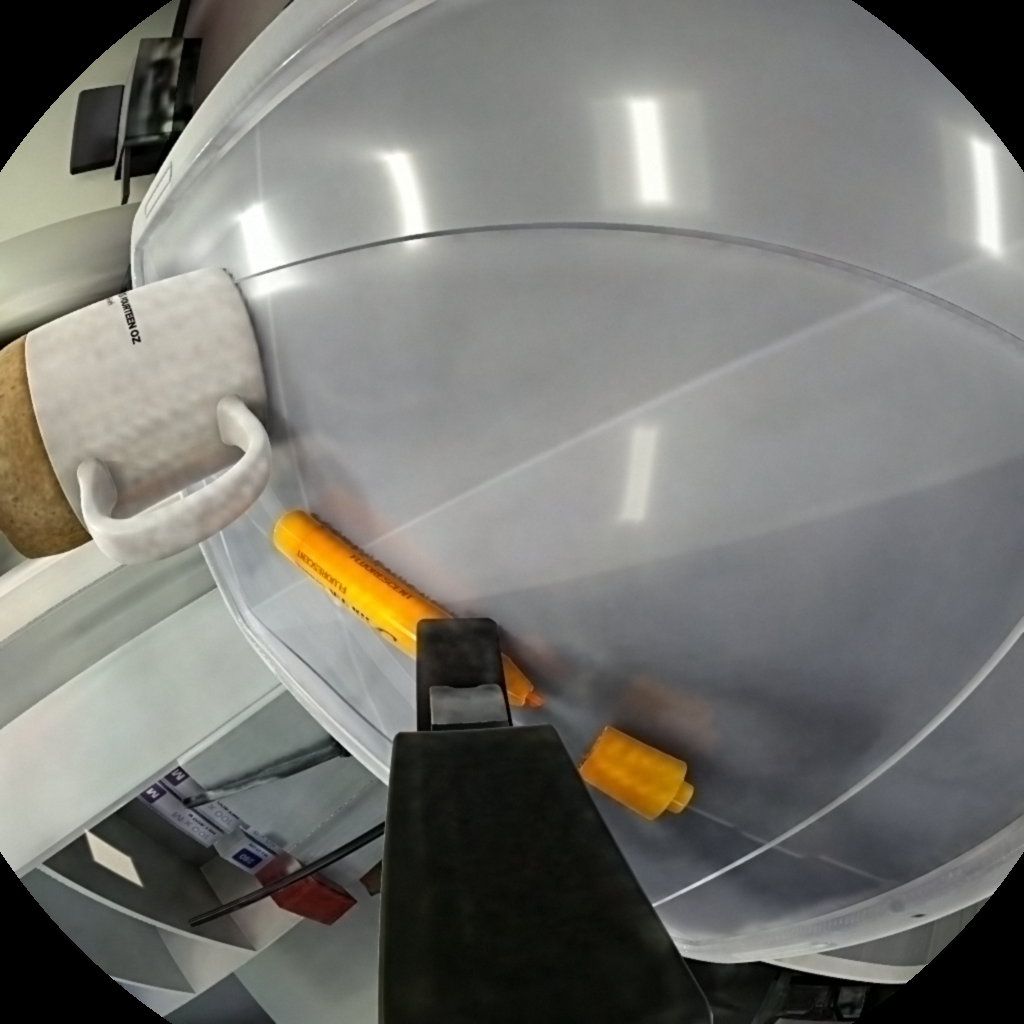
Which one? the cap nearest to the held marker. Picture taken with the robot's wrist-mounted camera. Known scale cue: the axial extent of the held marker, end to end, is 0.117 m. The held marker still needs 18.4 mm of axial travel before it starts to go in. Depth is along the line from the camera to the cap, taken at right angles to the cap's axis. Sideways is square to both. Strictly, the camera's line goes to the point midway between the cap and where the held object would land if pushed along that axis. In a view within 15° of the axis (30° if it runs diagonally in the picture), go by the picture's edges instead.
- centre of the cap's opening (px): (591, 749)
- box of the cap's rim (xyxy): [578, 729, 605, 770]
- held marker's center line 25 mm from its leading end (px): (469, 660)
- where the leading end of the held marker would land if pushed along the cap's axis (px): (599, 738)
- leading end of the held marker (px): (542, 704)
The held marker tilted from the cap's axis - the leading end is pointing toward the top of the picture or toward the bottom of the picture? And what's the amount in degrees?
2° up
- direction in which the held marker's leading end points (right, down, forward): [0.83, 0.40, -0.39]
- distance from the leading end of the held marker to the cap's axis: 3.7 mm
